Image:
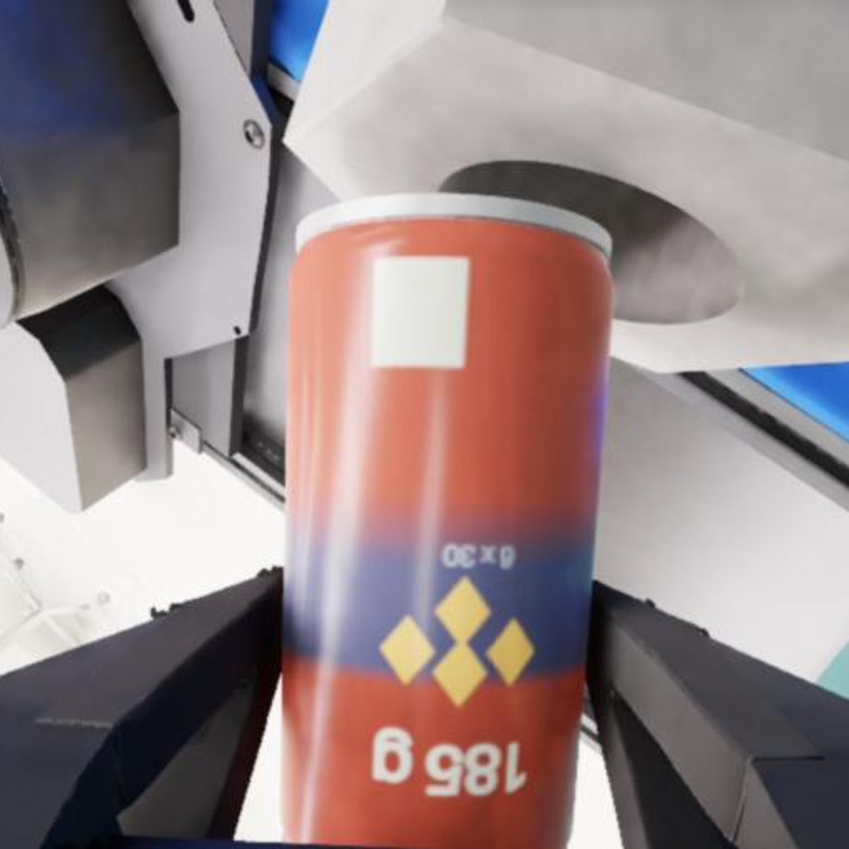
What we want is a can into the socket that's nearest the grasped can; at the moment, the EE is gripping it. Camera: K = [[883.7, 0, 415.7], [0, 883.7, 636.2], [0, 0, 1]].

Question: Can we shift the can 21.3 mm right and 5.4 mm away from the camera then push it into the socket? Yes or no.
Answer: No. Swing the can's back end 17° left and 7° toward the camera, pivoting on its leading end. Then make that move, and push it straight in.
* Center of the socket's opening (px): (585, 253)
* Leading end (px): (452, 244)
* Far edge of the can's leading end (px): (446, 279)
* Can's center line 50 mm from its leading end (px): (438, 550)
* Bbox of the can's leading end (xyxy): [296, 193, 610, 279]
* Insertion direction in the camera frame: [0.33, -0.94, -0.05]
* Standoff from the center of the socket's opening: 8.1 mm
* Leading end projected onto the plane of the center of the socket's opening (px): (469, 195)
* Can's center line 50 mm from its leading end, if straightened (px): (352, 534)
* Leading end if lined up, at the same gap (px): (568, 299)
